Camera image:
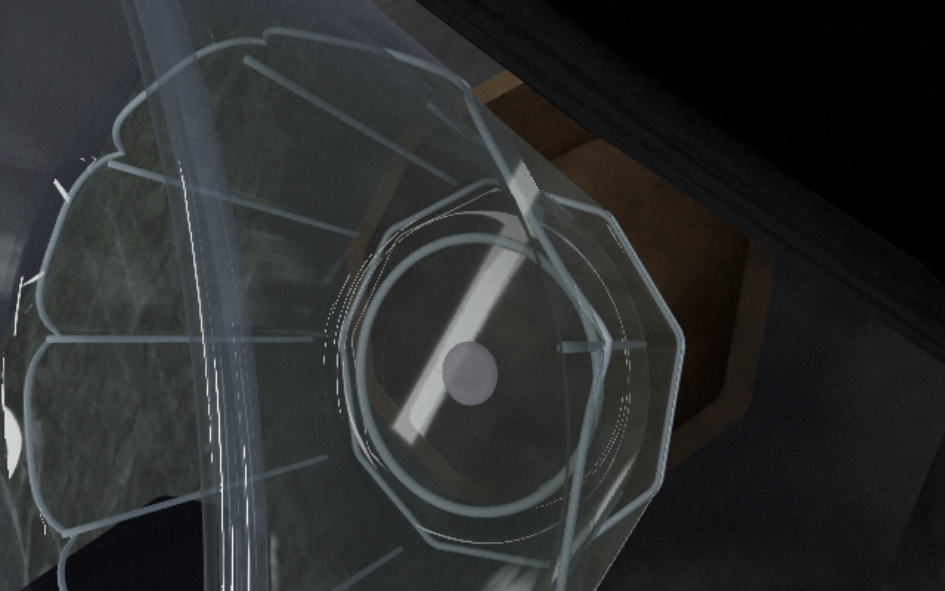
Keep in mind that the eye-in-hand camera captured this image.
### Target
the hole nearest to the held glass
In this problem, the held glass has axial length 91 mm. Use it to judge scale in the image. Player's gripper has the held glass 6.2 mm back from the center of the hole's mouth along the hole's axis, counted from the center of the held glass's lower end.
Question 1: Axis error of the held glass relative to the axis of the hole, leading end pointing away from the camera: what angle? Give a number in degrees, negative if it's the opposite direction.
-1

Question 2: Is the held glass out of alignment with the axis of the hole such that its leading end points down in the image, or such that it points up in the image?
up

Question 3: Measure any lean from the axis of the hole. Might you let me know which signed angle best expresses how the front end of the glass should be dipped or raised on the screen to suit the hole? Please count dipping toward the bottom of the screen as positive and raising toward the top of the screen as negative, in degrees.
+4°

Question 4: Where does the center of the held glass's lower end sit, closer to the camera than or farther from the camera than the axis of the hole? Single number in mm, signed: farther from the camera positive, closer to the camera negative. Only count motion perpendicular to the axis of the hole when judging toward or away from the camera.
1.1

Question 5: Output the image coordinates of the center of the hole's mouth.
x=529, y=279

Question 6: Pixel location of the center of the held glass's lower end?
x=492, y=370

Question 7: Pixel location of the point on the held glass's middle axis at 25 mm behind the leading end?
x=406, y=381

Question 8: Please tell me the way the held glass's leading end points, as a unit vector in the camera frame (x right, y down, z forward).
[0.49, 0.03, 0.87]

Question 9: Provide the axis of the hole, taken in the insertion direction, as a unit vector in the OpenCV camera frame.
[0.47, 0.11, 0.88]

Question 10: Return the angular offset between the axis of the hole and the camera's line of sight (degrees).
25

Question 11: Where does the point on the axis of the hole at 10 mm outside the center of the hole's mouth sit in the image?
x=504, y=272

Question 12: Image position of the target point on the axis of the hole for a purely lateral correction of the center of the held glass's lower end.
x=514, y=275

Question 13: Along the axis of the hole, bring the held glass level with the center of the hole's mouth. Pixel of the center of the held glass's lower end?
x=508, y=370

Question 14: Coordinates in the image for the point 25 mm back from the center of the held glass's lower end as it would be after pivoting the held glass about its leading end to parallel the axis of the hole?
x=410, y=368
